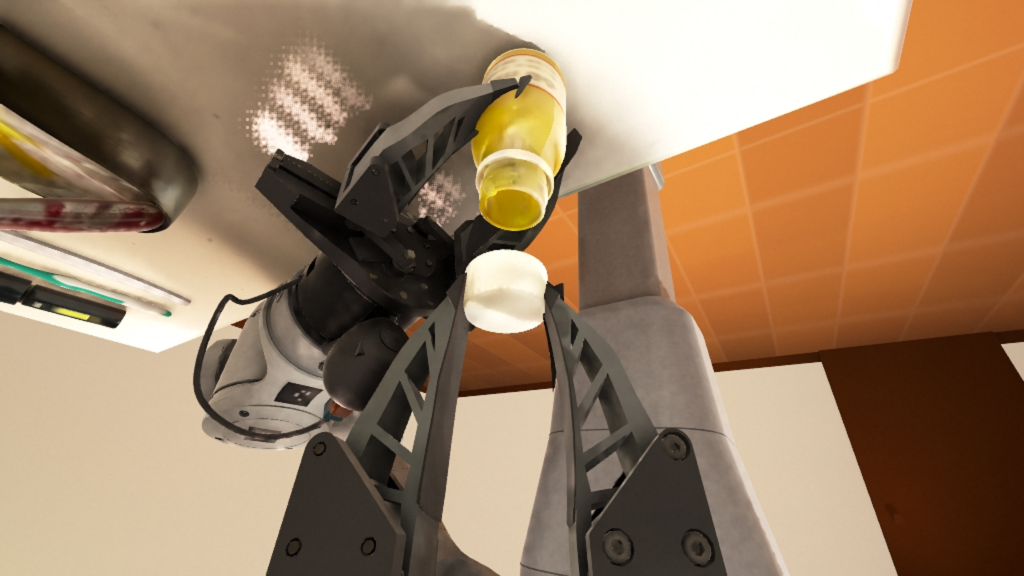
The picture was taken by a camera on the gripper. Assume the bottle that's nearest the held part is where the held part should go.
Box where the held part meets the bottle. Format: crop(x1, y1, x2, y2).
crop(360, 160, 570, 370)
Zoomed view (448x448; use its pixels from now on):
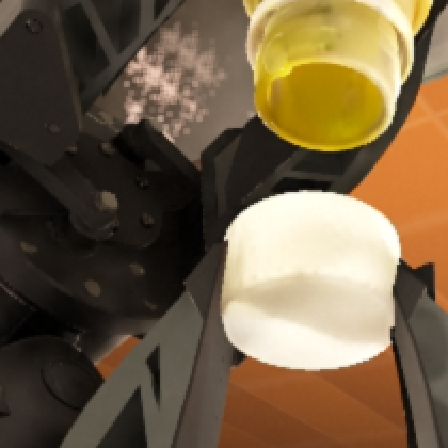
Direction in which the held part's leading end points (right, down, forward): [0.00, -0.80, 0.59]
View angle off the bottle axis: 48.1°

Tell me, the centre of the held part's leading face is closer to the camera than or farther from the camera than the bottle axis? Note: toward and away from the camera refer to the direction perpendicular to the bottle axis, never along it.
Farther

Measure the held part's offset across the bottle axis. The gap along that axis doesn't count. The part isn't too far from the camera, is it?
Yes, it is.
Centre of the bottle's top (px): (320, 106)
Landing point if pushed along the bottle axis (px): (322, 146)

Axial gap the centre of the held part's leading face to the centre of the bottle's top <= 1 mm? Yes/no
No
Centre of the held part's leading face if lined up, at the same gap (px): (309, 213)
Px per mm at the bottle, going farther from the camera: 3.7

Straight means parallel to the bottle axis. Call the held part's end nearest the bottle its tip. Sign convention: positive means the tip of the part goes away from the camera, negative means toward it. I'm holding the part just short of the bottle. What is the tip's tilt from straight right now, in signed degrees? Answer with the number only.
6.6
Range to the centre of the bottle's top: 14.7 cm
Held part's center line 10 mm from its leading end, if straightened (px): (307, 297)
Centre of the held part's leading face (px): (311, 249)
